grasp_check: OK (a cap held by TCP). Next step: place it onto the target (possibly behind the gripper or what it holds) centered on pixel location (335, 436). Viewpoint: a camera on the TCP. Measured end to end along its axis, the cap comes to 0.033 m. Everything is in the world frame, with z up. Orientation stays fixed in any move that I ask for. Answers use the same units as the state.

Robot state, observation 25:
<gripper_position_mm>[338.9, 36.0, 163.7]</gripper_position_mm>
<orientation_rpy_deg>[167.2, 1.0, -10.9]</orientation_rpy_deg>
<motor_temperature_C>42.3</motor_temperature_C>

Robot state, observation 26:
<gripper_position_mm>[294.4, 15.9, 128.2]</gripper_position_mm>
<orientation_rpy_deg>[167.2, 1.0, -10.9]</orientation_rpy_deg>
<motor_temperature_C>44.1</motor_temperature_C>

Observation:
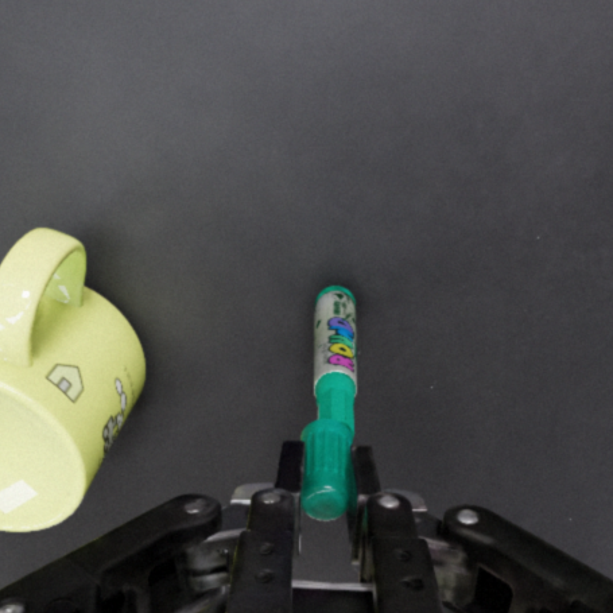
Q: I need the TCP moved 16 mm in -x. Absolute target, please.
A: [278.4, 15.9, 128.2]
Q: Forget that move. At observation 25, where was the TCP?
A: [338.9, 36.0, 163.7]
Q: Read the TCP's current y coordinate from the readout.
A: 15.9 mm
